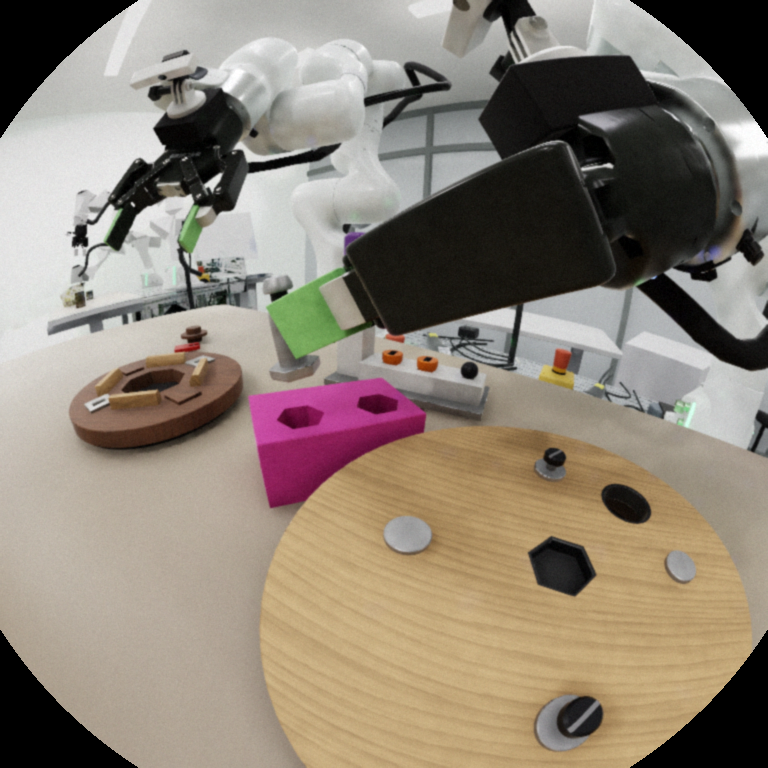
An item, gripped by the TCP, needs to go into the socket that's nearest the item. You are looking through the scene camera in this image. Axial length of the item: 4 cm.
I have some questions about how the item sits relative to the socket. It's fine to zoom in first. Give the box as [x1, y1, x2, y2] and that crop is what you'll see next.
[190, 190, 470, 470]
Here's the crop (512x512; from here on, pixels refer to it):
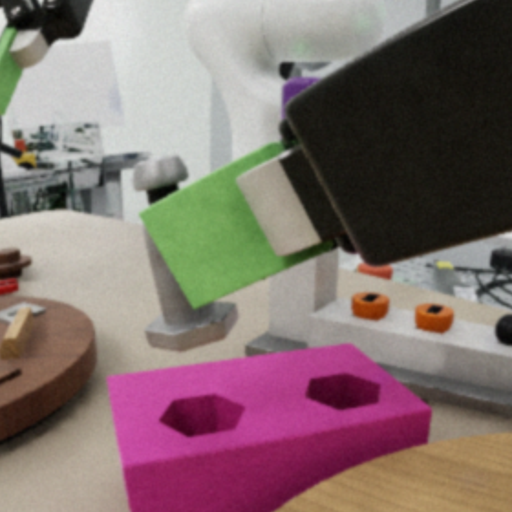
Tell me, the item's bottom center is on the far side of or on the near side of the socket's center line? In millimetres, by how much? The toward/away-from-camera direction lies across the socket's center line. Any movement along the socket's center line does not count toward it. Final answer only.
Near side, 6 mm
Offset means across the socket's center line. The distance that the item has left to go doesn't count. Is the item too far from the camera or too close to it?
Too close to the camera, by 6 mm.
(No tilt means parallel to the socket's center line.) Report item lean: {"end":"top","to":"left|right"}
{"end":"top","to":"left"}
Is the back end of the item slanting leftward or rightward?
It slants leftward.
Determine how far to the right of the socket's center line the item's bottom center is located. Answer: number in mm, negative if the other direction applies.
-1
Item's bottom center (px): [195, 335]
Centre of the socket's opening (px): [202, 414]
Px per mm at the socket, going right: 3.9
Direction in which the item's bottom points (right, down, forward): [0.14, 0.91, 0.39]
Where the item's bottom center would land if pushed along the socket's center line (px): [201, 425]
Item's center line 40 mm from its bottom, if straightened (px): [190, 155]
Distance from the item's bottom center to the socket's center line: 6 mm
